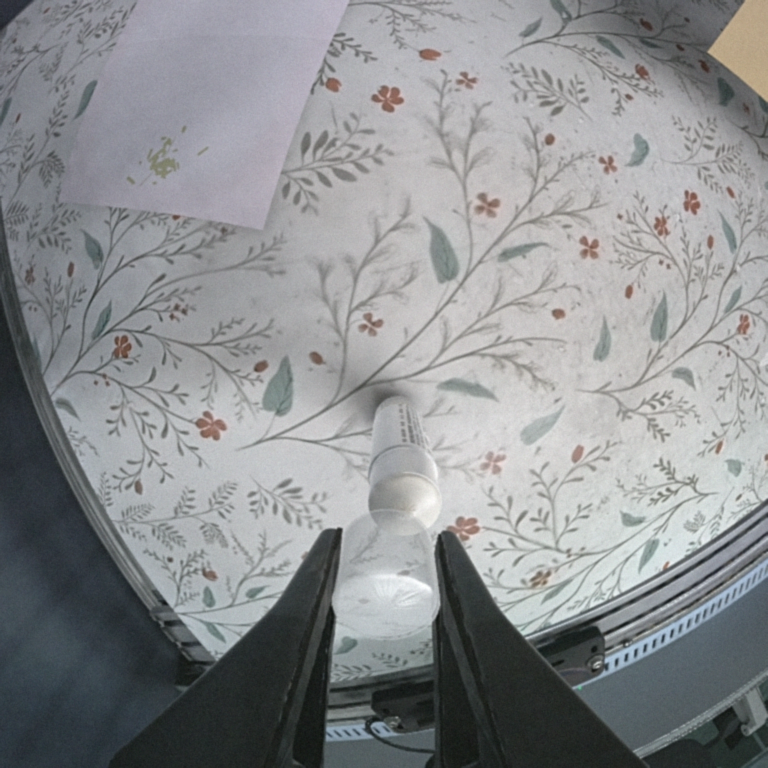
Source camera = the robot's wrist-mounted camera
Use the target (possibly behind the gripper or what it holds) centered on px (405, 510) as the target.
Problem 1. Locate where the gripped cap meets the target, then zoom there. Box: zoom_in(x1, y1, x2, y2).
zoom_in(290, 460, 480, 650)
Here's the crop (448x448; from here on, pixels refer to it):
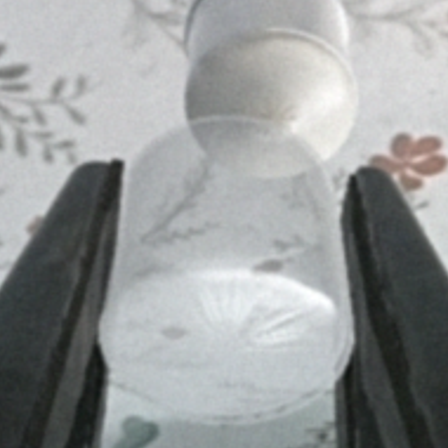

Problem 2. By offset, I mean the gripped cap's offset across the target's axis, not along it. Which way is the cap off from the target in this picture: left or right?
left

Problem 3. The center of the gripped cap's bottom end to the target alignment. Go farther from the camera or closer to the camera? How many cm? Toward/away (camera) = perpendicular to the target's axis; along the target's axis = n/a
0.4 cm closer

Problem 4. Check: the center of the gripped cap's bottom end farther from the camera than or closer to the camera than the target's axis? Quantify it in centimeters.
0.4 cm farther

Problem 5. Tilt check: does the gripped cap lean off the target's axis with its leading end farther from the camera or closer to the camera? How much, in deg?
1° farther
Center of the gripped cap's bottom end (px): (228, 205)
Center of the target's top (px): (272, 119)
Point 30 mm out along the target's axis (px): (283, 268)
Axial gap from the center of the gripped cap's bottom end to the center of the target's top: 1.3 cm
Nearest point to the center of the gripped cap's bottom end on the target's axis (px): (276, 174)
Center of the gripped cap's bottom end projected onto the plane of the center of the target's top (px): (228, 149)
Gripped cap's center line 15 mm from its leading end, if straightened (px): (227, 286)
